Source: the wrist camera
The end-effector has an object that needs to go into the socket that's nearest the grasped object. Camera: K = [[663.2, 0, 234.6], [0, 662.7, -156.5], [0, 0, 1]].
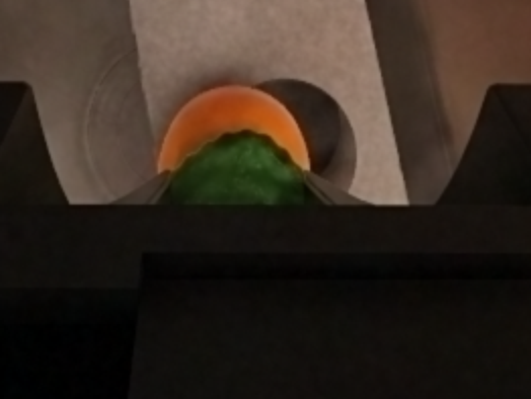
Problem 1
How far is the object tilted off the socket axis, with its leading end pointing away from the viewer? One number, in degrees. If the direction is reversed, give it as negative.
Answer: +3.2

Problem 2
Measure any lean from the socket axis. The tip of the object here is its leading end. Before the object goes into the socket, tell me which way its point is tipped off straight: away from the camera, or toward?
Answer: Away

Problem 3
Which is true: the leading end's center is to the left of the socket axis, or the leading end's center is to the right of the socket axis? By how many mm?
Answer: 13.3 mm left

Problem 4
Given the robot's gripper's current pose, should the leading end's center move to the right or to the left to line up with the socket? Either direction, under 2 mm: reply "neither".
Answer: Right

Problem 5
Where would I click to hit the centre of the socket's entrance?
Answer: x=284, y=153

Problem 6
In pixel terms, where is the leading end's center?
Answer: x=234, y=157

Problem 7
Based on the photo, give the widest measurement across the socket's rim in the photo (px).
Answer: 152

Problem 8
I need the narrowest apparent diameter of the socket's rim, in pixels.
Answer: 143

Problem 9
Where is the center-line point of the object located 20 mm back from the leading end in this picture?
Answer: x=233, y=182

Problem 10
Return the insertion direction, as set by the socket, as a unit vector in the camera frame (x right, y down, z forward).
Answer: [-0.01, 0.12, 0.99]

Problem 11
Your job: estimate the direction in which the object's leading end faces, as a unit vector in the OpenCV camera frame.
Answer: [0.00, 0.18, 0.98]

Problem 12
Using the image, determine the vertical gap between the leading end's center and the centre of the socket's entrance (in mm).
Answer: 1.4

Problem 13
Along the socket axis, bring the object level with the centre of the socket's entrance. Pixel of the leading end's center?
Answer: x=234, y=155
